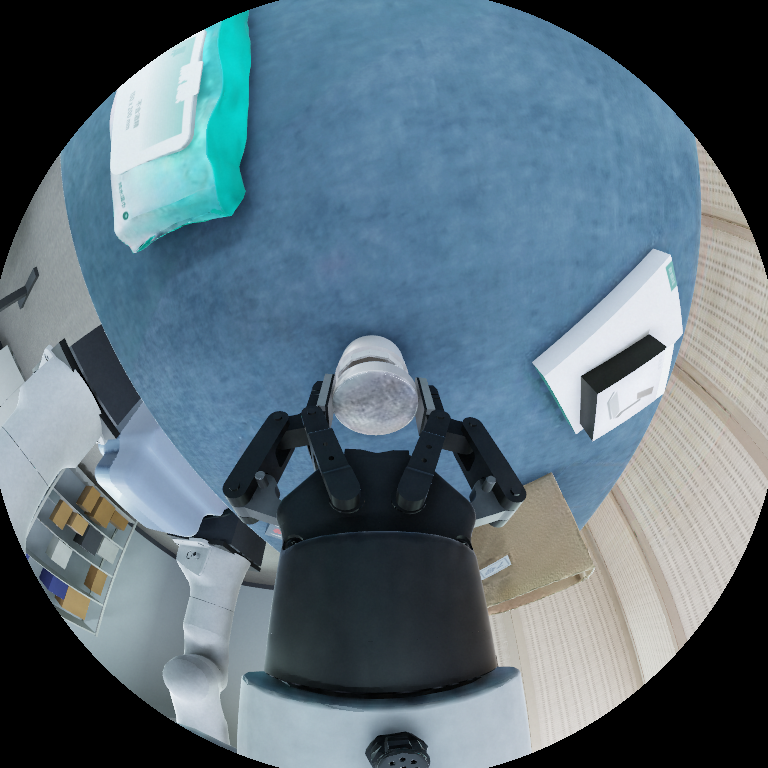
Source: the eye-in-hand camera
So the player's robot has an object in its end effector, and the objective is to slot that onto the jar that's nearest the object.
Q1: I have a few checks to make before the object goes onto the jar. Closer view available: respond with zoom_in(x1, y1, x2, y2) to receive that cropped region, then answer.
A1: zoom_in(290, 340, 430, 480)
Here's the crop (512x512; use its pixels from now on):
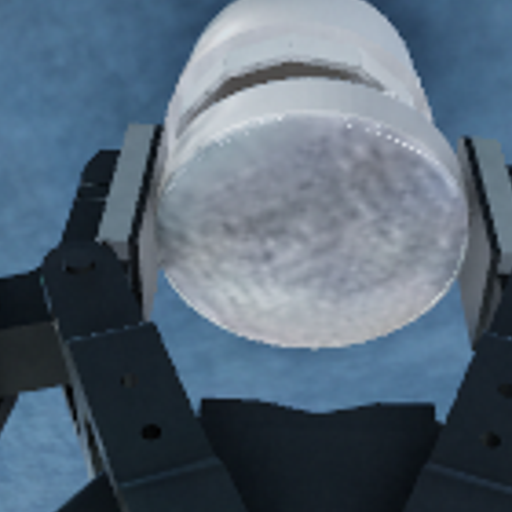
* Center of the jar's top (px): [297, 167]
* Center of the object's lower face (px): [311, 202]
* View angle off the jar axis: 34.6 degrees
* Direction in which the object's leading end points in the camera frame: [-0.02, -0.62, 0.78]
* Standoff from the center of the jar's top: 12 mm
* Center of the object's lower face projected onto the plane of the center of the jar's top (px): [311, 166]
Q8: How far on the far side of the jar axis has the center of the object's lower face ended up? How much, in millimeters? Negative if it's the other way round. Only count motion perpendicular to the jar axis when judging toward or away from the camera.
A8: 0
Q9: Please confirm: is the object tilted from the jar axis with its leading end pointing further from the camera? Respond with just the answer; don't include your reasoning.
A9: No
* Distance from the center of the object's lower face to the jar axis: 3 mm
